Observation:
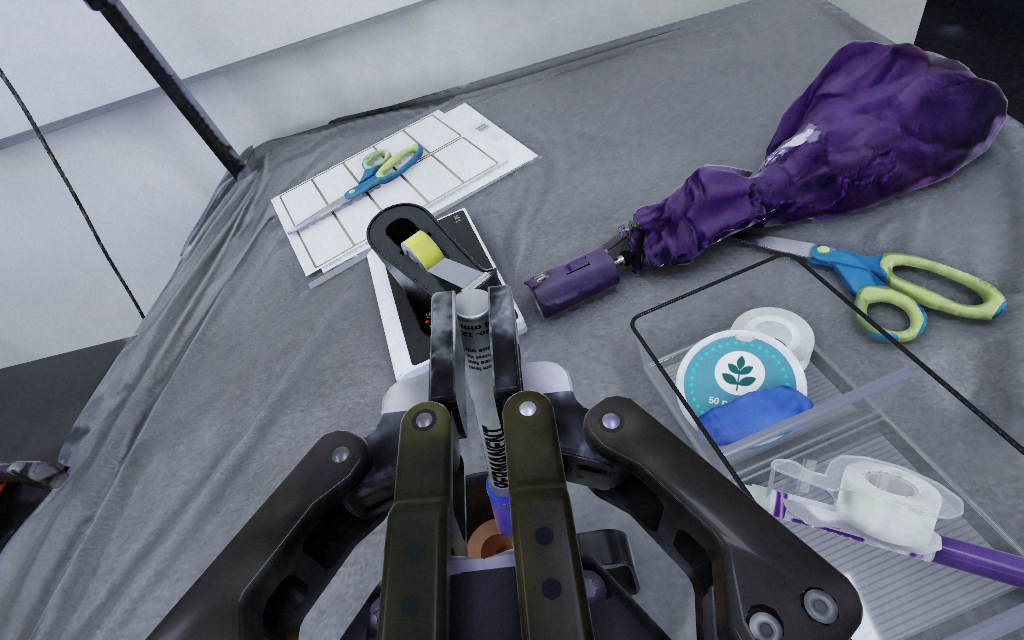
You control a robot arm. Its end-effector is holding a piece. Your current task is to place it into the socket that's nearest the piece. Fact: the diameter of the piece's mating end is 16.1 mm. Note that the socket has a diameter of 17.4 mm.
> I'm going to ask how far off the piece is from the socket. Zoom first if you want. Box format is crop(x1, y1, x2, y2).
crop(430, 450, 580, 600)
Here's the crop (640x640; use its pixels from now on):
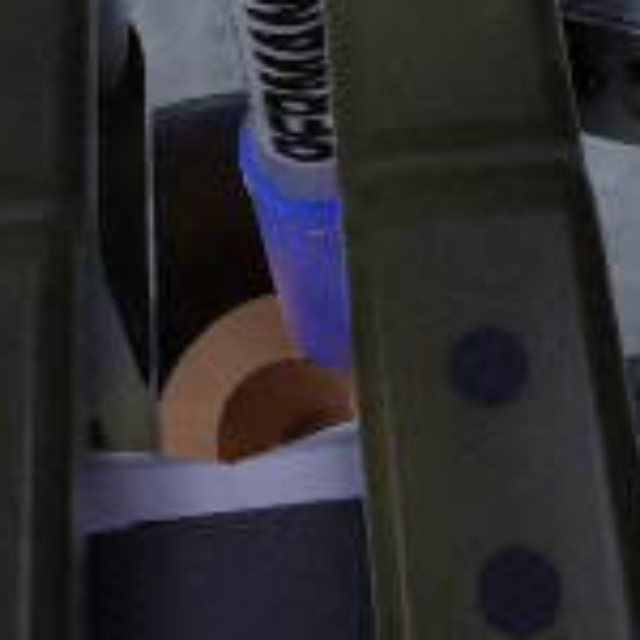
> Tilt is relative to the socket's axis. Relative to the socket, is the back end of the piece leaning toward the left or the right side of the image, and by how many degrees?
Toward the right side, 11 degrees
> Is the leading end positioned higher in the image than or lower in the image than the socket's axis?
higher
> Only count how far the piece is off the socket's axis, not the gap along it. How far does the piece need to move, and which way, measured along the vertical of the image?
12.9 mm toward the bottom
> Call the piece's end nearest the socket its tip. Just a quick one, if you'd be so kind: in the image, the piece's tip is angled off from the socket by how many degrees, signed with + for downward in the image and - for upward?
+2°
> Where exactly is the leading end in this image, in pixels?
(346, 309)
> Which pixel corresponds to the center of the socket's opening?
(285, 432)
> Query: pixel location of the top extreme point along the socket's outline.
(286, 358)
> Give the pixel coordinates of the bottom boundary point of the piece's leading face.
(346, 373)
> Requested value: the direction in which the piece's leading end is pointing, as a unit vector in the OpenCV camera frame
[0.07, 0.68, 0.73]
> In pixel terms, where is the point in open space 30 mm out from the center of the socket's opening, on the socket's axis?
(212, 349)
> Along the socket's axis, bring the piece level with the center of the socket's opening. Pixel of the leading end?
(353, 318)
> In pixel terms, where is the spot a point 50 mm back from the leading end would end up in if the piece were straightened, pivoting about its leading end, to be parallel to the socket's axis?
(229, 145)
